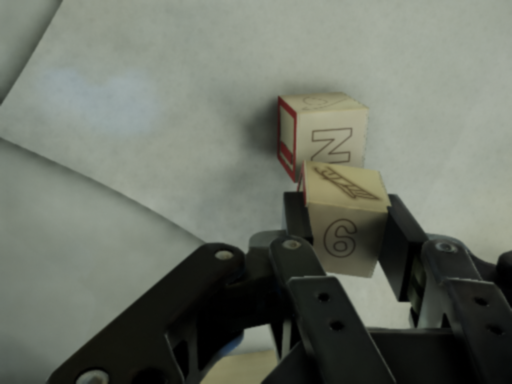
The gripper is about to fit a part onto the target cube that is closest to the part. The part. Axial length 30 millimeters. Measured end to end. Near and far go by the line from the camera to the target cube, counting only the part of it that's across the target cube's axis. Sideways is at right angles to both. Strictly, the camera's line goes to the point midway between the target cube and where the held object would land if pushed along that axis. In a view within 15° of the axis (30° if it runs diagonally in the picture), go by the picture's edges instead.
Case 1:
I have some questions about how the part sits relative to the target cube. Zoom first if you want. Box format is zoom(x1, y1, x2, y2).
zoom(180, 50, 470, 340)
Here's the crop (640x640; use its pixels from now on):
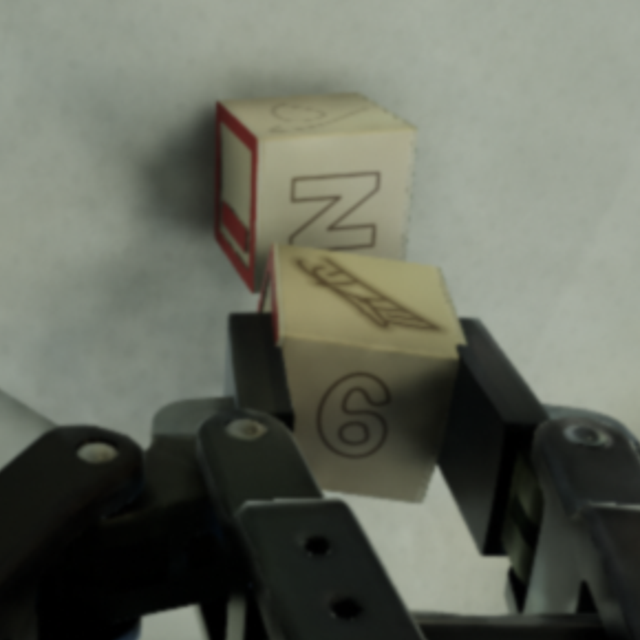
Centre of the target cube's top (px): [334, 213]
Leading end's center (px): [337, 323]
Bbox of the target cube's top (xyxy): [252, 127, 419, 295]
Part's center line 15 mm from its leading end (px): [344, 370]
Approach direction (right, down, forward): [-0.20, -0.42, 0.89]
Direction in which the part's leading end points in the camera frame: [0.05, -0.53, 0.85]
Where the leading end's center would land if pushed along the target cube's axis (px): [323, 306]
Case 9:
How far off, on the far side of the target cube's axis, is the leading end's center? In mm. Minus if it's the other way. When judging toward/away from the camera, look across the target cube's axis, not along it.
13.3
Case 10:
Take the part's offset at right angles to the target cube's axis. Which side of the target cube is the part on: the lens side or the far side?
the far side
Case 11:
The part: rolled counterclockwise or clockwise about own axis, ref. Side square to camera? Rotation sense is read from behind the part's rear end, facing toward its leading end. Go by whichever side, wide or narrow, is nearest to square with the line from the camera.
Clockwise
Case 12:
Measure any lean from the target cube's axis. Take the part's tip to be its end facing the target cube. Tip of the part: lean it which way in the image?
Left
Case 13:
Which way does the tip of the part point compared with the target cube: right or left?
Right
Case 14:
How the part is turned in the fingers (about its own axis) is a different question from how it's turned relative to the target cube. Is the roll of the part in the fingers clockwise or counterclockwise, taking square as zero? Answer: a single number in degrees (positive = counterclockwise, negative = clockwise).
-6
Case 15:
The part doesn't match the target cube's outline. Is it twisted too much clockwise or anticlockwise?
clockwise
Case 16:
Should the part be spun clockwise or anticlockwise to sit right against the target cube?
anticlockwise
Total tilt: 16 degrees
